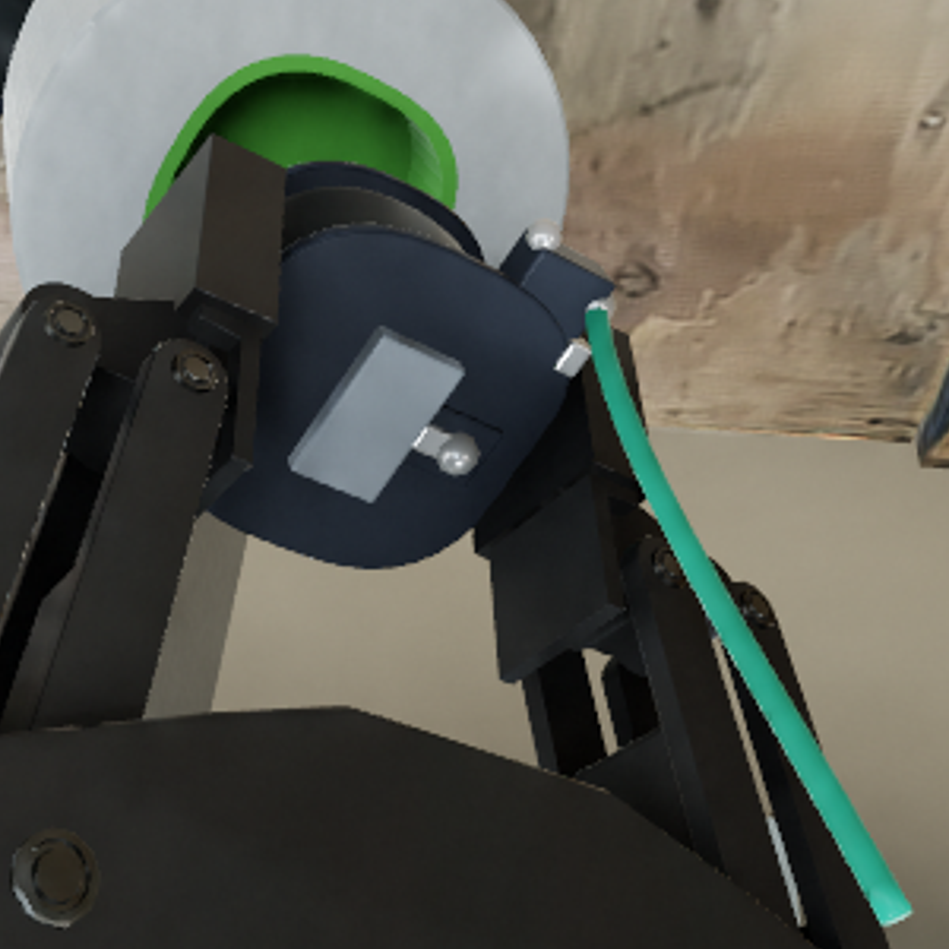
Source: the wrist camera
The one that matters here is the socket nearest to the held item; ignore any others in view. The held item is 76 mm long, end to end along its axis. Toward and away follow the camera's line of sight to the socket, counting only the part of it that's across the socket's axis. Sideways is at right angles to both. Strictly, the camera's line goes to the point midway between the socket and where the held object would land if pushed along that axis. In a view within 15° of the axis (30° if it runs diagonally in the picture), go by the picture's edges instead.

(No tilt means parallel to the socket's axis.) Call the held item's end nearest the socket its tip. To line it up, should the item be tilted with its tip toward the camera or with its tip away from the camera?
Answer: Tilt it 2° with its tip away from the camera.
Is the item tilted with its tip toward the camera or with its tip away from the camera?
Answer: It's tilted 2° with its tip toward the camera.
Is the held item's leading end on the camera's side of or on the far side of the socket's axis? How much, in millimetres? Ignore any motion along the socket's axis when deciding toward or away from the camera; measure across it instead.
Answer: far side, 0.9 mm
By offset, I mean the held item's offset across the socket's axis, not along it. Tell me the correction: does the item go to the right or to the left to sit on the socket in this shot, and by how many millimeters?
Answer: To the right, 2.2 millimeters
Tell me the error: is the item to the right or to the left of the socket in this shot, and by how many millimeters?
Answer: To the left, 2.2 millimeters
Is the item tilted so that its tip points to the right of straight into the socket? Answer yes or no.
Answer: yes
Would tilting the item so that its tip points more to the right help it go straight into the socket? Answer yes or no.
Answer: no
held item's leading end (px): (332, 300)
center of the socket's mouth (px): (303, 210)
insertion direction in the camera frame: [-0.23, -0.38, 0.90]
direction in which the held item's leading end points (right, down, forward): [-0.18, -0.44, 0.88]
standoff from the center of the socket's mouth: 21.2 mm
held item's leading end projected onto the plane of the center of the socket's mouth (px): (290, 225)
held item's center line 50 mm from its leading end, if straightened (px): (487, 584)
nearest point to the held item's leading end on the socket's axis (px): (346, 283)
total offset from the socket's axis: 2.4 mm
